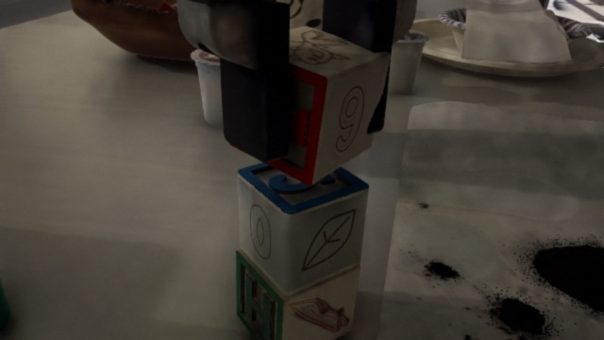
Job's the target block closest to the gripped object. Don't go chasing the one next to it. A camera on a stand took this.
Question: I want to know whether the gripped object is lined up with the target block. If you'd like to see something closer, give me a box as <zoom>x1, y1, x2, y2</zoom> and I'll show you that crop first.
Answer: <zoom>180, 40, 470, 330</zoom>
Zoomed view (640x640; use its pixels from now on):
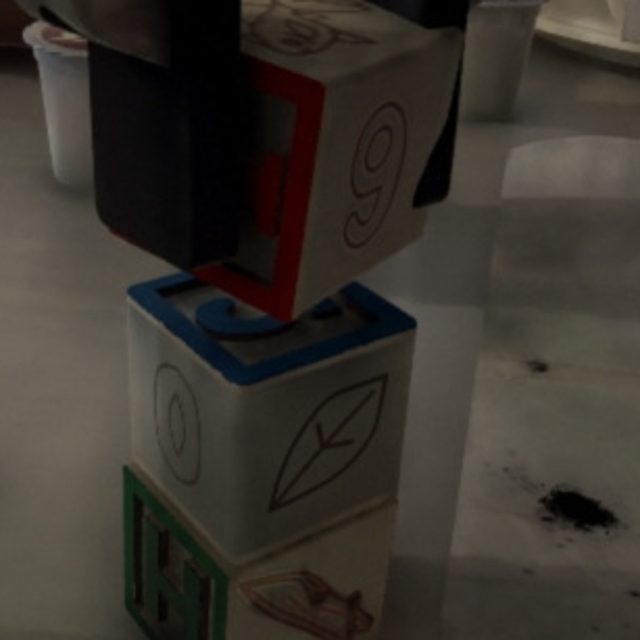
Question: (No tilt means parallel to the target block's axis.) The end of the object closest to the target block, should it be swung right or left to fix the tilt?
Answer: It should be swung right.
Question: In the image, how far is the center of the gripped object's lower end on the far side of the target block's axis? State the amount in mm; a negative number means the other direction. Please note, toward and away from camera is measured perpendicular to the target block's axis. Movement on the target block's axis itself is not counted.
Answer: 0
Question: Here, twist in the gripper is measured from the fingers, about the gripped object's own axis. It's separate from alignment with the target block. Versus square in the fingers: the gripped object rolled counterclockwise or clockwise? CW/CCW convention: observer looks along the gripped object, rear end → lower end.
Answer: Counterclockwise
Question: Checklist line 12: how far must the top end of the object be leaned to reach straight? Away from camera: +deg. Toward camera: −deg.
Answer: 3°
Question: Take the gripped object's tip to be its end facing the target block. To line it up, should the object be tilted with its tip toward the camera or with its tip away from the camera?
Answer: Tilt it 3° with its tip toward the camera.
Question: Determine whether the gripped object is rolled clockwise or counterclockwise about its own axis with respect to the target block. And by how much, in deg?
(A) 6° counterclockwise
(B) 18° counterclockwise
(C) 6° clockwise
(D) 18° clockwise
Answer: B
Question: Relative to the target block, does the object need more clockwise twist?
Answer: Yes.
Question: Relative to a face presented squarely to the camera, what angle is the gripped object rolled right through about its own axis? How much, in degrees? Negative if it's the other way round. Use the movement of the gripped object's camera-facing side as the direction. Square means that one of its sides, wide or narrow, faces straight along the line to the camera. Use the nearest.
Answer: -34
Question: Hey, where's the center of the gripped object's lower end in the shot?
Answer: [267, 237]
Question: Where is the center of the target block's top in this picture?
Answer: [269, 303]
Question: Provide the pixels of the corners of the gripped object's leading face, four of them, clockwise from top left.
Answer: [106, 231], [250, 167], [421, 242], [290, 326]
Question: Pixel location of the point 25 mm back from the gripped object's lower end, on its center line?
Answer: [291, 55]
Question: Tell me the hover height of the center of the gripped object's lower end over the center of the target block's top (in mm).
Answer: 10 mm
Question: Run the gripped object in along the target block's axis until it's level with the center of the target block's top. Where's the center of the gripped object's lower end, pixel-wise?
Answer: [264, 304]
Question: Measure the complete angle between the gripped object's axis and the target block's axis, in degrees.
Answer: 5°
